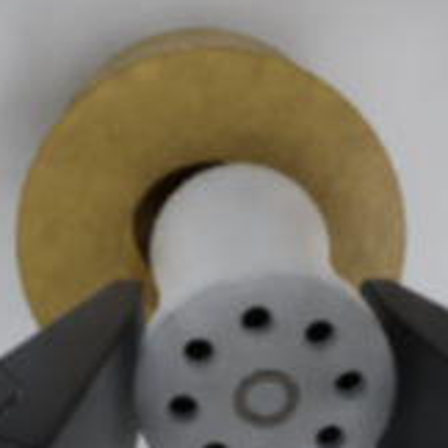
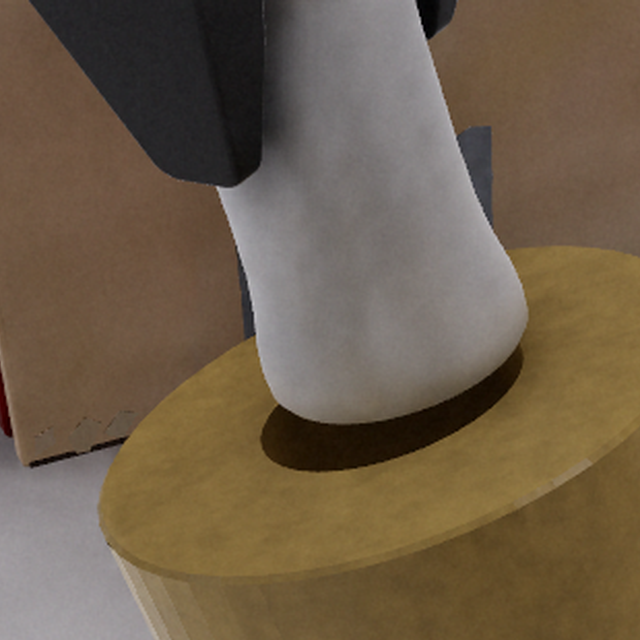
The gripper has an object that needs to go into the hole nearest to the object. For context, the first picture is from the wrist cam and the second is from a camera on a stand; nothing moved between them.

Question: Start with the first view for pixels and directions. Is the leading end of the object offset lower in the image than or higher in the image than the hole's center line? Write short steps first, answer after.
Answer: Leading end at [238, 247], hole at [212, 248]
Gap along the axis ≈ 2.4 mm
Pushed straight in, it lands at [237, 244]
Its miss has a component of 4.4 px up in the image
Scale that way ≈ 5.48 px/mm
Offset = 4.4 / 5.48 = 0.8 mm
Answer: Higher
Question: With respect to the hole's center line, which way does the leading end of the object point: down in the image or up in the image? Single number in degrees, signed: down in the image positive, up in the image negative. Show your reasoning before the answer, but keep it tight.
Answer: Leading end at [238, 247]
50 mm back along its center line: [262, 377]
If it were straight, that would be at [269, 353]
The difference has a component of 24.3 px down in the image
At about 7.97 px/mm, that's 24.3 / 7.97 = 3.0 mm
Its back end leans asin(3.0 / 50) = 3° that way, so its leading end points up in the image
Answer: -3
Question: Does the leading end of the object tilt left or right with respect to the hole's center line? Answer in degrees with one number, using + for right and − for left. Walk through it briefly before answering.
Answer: Leading end at [238, 247]
50 mm back along its center line: [262, 377]
If it were straight, that would be at [269, 353]
The difference has a component of 5.1 px left
At about 8.63 px/mm, that's 5.1 / 8.63 = 0.6 mm
Its back end leans asin(0.6 / 50) = 1° that way, so its leading end points right
Answer: 1
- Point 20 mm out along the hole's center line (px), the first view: [217, 280]
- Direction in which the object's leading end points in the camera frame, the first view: [0.03, -0.21, 0.98]
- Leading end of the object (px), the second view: [401, 356]
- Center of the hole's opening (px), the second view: [391, 395]
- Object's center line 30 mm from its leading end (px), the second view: [318, 108]
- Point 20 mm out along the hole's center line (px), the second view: [328, 234]
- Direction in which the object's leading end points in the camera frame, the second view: [0.26, 0.78, 0.57]
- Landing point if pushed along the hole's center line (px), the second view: [408, 374]
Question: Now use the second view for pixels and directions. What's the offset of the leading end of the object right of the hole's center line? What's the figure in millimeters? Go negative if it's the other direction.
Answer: 2.7
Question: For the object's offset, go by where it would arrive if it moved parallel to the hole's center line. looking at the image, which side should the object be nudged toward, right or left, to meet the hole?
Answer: left
